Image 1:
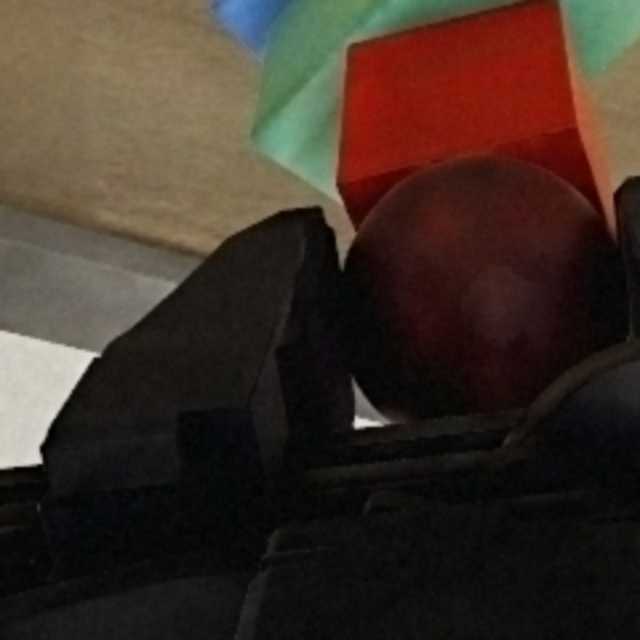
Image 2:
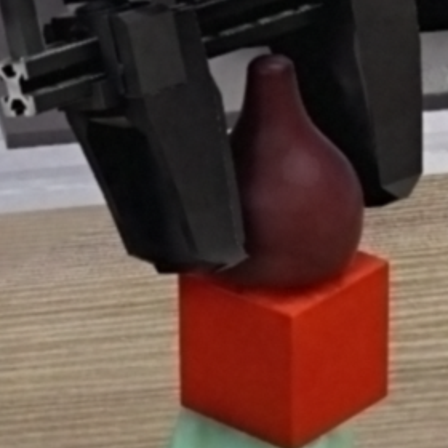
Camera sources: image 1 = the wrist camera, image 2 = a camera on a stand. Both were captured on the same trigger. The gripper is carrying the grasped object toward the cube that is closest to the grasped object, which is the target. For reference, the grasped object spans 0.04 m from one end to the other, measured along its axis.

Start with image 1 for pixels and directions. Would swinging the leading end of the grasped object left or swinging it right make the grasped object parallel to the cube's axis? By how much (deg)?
0°

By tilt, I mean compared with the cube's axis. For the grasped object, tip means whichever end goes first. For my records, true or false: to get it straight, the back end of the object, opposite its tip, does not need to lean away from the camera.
False
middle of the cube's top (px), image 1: (485, 244)
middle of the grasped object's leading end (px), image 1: (481, 253)
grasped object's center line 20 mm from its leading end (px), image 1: (488, 372)
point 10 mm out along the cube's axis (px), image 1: (489, 304)
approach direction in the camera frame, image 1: [-0.06, -0.60, 0.79]
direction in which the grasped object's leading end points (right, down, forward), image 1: [-0.07, -0.55, 0.83]
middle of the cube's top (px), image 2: (282, 265)
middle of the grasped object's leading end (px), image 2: (279, 258)
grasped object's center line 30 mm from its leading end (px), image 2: (272, 107)
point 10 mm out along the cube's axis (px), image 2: (281, 216)
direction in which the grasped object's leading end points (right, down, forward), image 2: [0.05, 0.92, 0.38]
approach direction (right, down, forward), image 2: [0.02, 0.90, 0.44]
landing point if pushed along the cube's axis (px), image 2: (279, 266)
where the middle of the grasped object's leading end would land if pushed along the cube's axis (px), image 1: (480, 244)

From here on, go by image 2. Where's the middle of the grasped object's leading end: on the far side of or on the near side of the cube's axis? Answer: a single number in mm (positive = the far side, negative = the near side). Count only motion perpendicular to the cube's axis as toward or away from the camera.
-0.3
